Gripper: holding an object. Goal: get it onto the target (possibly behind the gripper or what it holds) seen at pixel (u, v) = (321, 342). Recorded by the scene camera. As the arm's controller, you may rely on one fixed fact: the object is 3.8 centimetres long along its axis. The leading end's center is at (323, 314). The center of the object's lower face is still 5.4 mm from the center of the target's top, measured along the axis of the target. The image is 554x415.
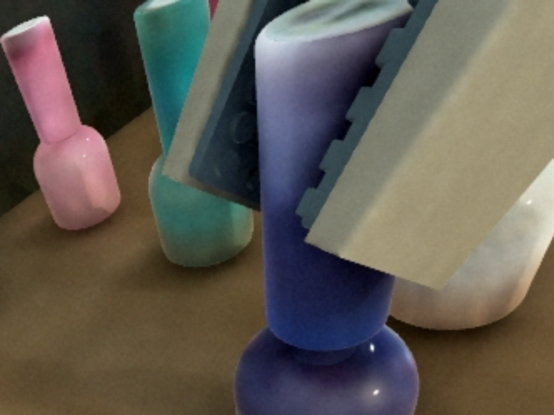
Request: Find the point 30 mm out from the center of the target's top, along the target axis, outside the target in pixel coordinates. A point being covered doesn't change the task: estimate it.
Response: (333, 154)

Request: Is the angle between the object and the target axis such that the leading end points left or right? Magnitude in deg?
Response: left, 1°

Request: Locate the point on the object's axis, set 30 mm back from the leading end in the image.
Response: (341, 97)

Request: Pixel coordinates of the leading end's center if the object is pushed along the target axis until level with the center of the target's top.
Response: (322, 340)

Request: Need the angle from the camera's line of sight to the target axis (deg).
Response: 45°

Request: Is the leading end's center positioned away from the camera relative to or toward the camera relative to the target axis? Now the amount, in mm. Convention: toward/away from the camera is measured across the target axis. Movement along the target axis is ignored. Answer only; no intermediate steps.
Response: away, 0.6 mm

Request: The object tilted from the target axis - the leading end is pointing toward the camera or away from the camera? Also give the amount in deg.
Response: toward, 1°

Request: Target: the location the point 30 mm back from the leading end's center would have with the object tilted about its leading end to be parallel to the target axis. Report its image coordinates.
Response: (337, 100)

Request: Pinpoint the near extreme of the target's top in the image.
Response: (318, 385)
